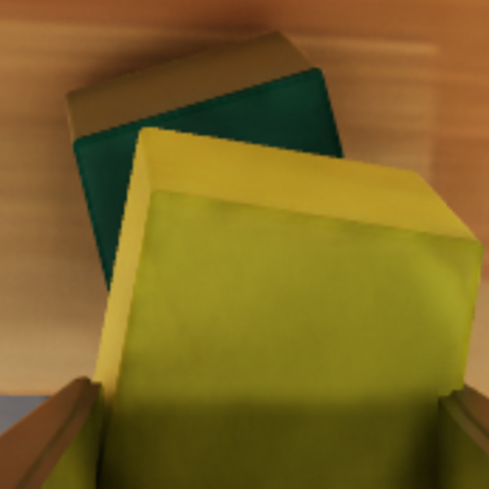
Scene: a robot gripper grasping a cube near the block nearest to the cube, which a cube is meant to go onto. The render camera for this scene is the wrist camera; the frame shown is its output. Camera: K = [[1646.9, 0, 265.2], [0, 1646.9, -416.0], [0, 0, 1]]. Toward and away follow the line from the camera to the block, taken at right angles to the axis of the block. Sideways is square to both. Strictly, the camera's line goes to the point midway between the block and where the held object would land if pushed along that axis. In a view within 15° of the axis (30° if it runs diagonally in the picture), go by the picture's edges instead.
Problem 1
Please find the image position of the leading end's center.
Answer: (255, 295)
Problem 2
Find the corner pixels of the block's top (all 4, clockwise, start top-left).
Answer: (71, 138), (325, 66), (387, 326), (132, 406)
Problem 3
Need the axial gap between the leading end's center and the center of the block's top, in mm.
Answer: 14.7 mm
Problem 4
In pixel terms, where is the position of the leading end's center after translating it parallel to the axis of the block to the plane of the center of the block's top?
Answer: (236, 253)
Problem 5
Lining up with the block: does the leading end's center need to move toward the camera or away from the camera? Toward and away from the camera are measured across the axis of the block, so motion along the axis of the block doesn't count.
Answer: toward
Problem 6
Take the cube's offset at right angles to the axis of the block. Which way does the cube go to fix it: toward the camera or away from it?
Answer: Toward the camera, 2.3 mm.
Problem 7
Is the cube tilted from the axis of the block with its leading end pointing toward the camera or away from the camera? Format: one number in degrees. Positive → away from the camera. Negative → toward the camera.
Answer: 2
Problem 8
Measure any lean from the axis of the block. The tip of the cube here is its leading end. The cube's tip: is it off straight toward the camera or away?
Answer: Away, by 2°.
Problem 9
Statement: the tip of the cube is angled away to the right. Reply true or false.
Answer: true
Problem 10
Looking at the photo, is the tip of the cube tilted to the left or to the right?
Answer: To the right.
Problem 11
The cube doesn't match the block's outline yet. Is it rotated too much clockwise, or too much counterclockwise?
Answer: It's rotated too much clockwise.
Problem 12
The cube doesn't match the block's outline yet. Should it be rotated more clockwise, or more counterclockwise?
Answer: It should be rotated more counterclockwise.
